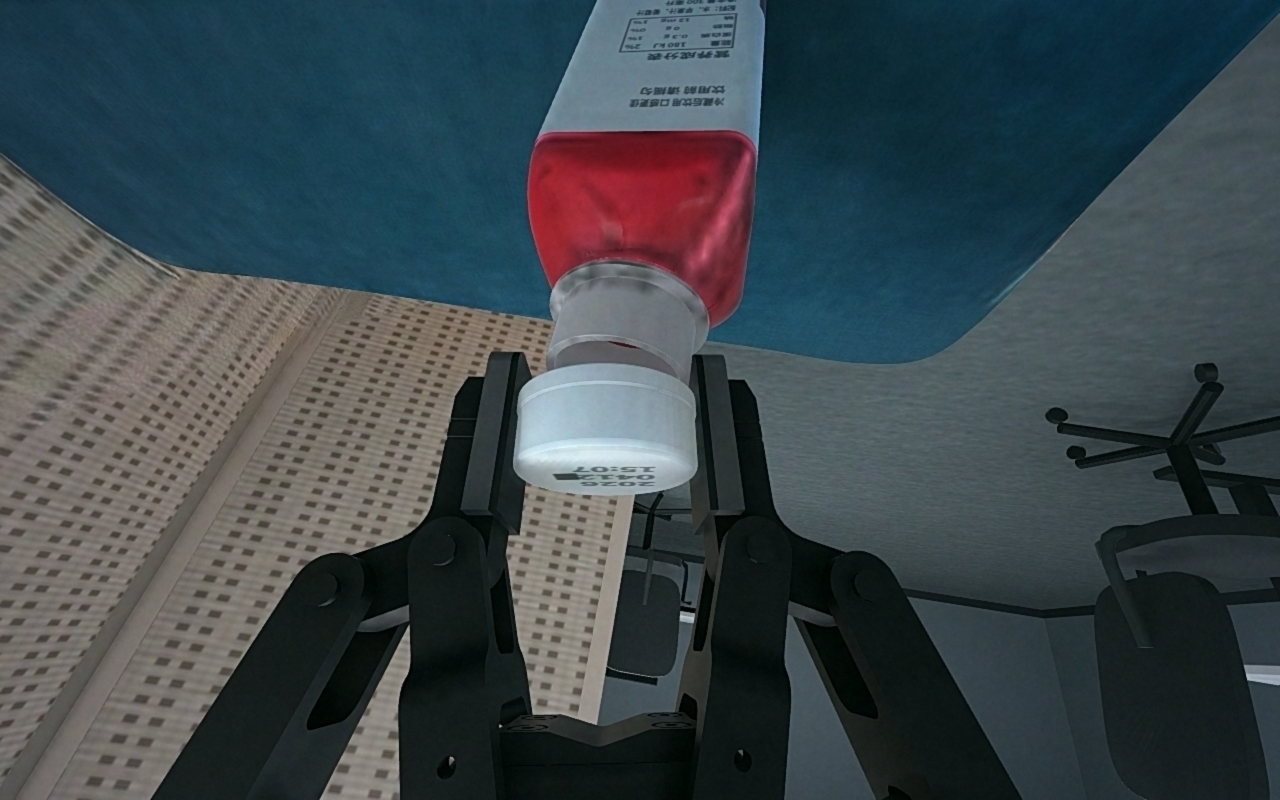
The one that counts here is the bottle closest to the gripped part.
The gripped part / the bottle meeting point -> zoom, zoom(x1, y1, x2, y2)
zoom(450, 290, 740, 580)
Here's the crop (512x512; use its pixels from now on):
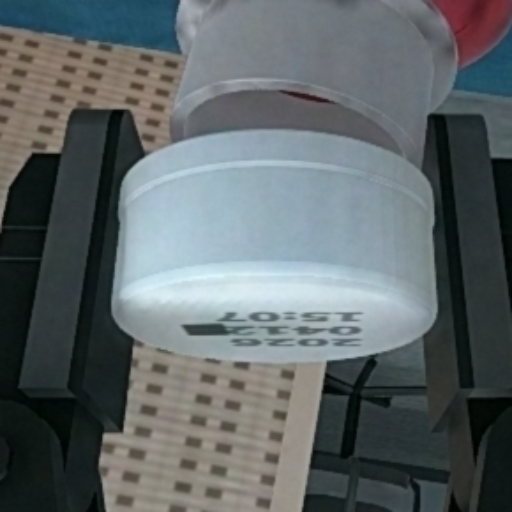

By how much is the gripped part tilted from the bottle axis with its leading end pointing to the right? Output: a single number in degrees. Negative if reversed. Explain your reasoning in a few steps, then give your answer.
Leading end at [278, 202]
10 mm back along its center line: [277, 275]
If it were straight, that would be at [263, 272]
The difference has a component of 13.8 px to the right
At about 7.98 px/mm, that's 13.8 / 7.98 = 1.7 mm
Its tail end leans asin(1.7 / 10) = 10° that way, so its leading end points to the left
Answer: -10

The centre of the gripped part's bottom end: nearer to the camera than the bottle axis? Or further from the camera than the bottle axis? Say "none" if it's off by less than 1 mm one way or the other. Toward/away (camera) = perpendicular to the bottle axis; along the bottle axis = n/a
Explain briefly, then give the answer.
Leading end at [278, 202], bottle at [294, 157]
Gap along the axis ≈ 6.2 mm
Pushed straight on, it lands at [287, 162]
Its miss has a component of 6.4 px further from the camera
Scale that way ≈ 3.7 px/mm
Offset = 6.4 / 3.7 = 1.7 mm
Answer: Further

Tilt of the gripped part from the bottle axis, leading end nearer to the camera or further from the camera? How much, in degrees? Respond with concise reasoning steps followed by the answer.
If it were straight, the gripped part would be seen about 64° from end-on
It's seen about 66° from end-on
Its tail end leans 66 - 64 = 2° further from the camera, so its leading end points nearer to the camera
Answer: Nearer, 2°

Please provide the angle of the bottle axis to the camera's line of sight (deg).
60°

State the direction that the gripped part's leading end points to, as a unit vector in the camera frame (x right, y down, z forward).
[-0.01, -0.91, 0.42]

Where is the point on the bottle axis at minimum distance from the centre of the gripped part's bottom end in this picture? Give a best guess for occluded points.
[285, 198]
